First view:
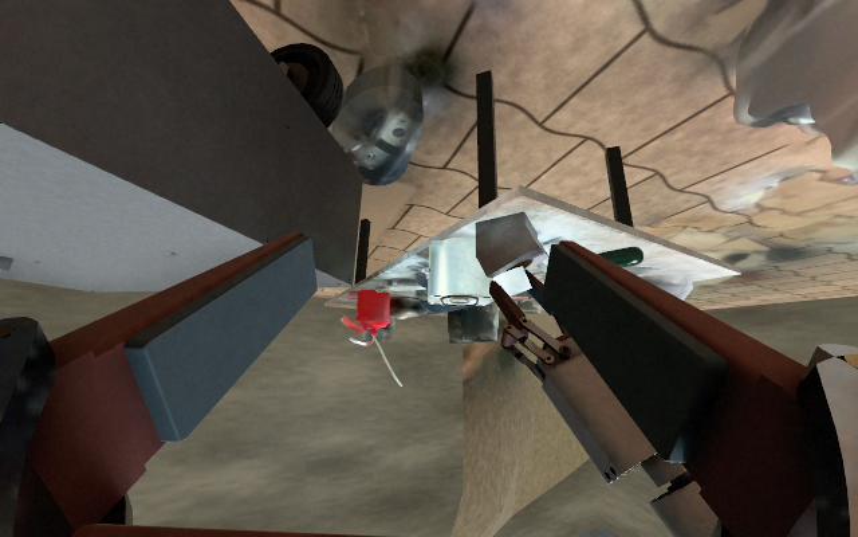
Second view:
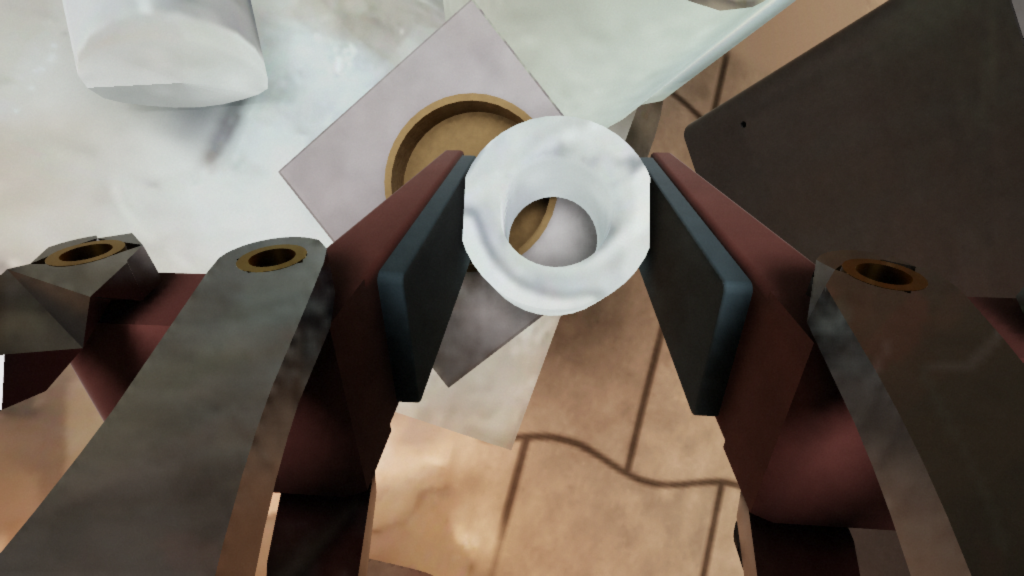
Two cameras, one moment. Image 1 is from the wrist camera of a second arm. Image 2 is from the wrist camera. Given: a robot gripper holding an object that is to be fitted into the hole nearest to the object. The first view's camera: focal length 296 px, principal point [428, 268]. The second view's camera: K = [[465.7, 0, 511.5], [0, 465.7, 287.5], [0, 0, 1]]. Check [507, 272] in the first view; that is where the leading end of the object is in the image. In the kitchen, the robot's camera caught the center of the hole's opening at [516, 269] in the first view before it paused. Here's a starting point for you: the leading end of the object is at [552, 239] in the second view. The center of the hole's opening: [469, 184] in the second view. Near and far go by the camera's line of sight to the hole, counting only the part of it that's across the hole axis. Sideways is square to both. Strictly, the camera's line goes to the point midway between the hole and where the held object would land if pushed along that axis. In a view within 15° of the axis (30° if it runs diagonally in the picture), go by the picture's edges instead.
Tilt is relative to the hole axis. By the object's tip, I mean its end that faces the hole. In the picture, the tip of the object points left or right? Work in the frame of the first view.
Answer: right
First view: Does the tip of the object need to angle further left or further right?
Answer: Further left
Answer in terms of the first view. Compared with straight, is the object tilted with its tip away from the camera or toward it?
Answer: It's tilted with its tip toward the camera.
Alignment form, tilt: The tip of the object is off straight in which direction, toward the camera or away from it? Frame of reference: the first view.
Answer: The tip is off straight by 9° toward the camera.
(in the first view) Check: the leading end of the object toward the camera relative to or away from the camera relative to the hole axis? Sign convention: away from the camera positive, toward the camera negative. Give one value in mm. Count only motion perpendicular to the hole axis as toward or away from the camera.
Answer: -23
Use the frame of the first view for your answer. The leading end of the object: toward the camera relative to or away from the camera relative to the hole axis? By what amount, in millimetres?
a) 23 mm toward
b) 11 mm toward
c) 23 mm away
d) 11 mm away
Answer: a
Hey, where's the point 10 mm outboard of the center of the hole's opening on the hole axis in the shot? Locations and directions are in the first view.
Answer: [520, 275]
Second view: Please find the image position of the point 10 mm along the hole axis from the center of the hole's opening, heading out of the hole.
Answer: [462, 178]
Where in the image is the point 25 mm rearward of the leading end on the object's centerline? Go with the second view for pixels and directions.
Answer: [555, 213]
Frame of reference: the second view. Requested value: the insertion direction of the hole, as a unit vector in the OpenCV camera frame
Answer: [0.09, -0.09, 0.99]
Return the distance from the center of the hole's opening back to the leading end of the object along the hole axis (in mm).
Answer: 4 mm
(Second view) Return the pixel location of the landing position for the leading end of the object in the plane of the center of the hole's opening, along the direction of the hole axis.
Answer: [552, 240]
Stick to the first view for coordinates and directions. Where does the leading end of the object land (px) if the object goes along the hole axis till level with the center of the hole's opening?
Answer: [505, 269]
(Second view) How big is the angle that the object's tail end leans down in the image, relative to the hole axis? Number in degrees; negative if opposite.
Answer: -11
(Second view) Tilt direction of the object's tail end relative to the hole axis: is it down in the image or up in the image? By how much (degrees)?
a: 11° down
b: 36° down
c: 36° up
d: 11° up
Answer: d
